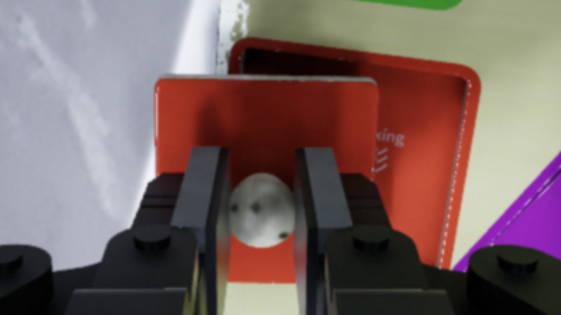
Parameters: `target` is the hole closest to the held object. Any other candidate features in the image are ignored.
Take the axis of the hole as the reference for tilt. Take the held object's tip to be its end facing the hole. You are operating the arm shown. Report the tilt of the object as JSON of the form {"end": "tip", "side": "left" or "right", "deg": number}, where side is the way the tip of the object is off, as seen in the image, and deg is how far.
{"end": "tip", "side": "left", "deg": 8}
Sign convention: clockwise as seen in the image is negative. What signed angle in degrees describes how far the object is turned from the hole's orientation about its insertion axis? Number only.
4
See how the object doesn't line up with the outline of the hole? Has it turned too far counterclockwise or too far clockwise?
counterclockwise
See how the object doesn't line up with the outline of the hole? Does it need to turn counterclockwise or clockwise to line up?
clockwise
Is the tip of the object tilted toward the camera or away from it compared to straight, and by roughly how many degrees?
Away from the camera, 6°
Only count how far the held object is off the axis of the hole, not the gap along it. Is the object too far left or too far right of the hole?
left
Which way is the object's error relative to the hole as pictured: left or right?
Left
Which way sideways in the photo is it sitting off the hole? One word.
left
